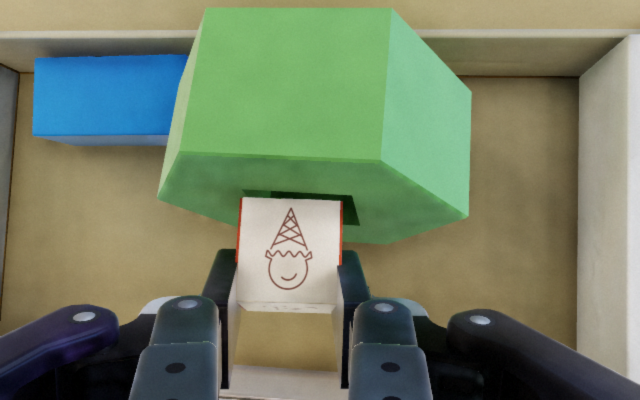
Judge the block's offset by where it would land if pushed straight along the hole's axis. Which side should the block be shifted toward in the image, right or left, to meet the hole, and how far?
Right, 3 mm

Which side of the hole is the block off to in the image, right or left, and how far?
Left, 3 mm

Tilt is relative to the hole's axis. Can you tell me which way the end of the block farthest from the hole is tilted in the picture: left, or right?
Right
